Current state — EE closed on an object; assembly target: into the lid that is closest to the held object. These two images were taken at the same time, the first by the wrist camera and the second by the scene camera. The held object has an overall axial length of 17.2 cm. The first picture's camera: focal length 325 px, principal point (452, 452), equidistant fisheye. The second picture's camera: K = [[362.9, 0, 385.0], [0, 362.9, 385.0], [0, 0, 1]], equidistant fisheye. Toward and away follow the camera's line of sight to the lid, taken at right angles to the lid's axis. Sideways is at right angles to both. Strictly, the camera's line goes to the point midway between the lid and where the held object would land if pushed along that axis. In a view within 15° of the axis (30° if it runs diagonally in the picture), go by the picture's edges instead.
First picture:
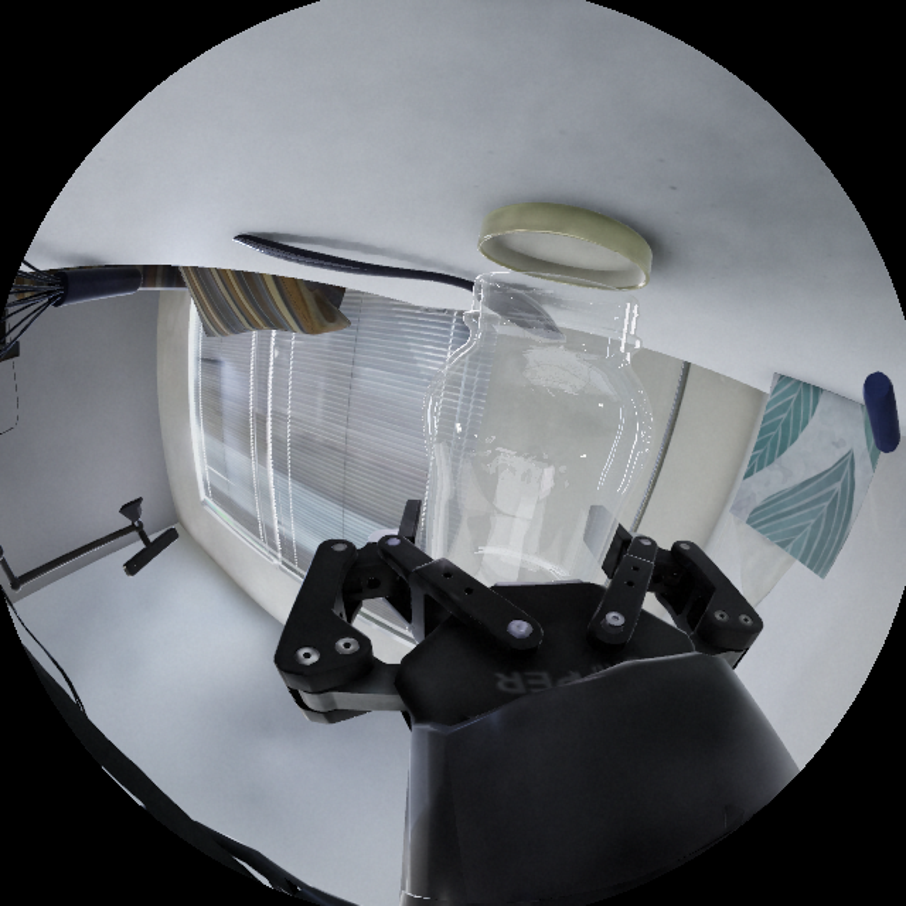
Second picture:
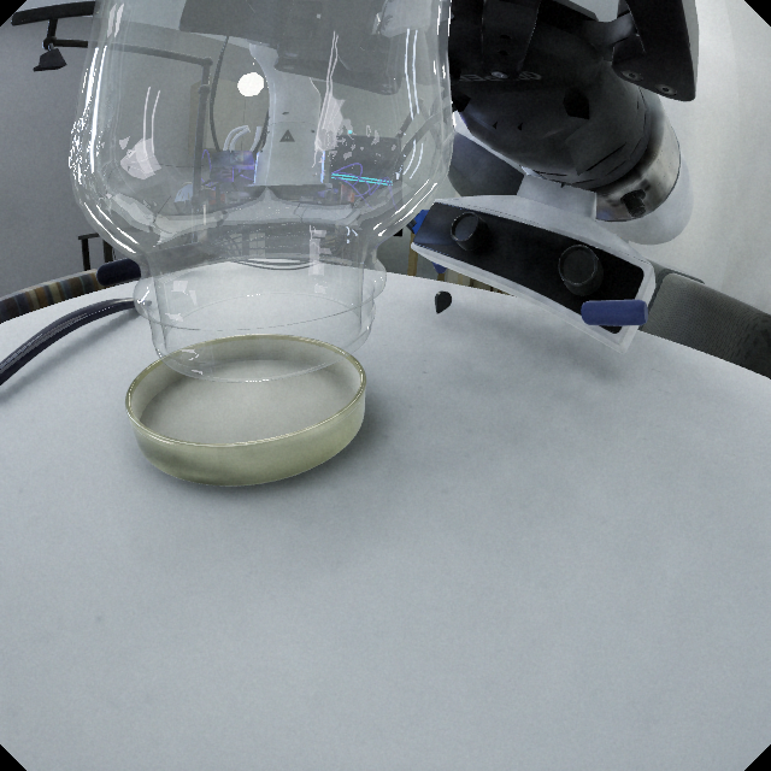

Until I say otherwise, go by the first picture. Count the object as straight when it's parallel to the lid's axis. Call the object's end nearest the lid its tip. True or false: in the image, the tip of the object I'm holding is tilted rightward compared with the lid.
False
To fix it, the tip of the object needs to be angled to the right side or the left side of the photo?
It needs to be angled to the right side.
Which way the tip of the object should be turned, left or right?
It should be turned to the right.
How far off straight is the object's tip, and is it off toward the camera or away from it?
4°, toward the camera
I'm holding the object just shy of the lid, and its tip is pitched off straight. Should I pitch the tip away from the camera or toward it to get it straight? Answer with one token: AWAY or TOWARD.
AWAY
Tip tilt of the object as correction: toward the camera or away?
As correction, the tip should be tilted 4° away from the camera.
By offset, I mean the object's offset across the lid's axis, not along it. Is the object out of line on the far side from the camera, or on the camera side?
On the camera side, 8 mm.
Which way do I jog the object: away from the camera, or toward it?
away
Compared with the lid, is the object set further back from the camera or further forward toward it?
Further forward
